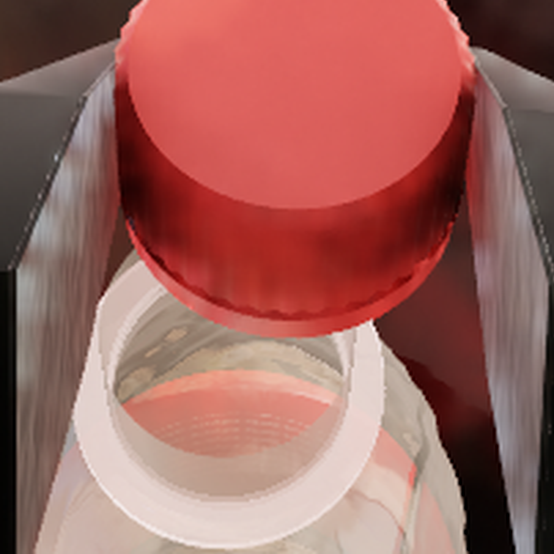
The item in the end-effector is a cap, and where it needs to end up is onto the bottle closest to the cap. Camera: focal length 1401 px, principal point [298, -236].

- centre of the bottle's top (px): [228, 373]
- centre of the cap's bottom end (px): [289, 174]
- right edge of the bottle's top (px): [386, 372]
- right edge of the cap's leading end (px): [458, 174]
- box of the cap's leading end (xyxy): [120, 36, 459, 339]
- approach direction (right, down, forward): [-0.02, 0.74, 0.67]
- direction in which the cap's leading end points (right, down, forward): [-0.03, 0.74, 0.67]
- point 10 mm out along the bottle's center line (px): [227, 328]
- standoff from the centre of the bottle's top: 32 mm
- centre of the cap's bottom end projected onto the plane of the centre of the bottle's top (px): [284, 339]
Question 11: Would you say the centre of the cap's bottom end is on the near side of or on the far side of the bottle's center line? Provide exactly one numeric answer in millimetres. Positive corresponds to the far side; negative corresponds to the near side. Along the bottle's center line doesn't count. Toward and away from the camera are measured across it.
4
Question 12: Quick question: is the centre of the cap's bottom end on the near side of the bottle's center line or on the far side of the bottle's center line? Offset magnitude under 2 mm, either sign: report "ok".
far side
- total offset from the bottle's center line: 7 mm
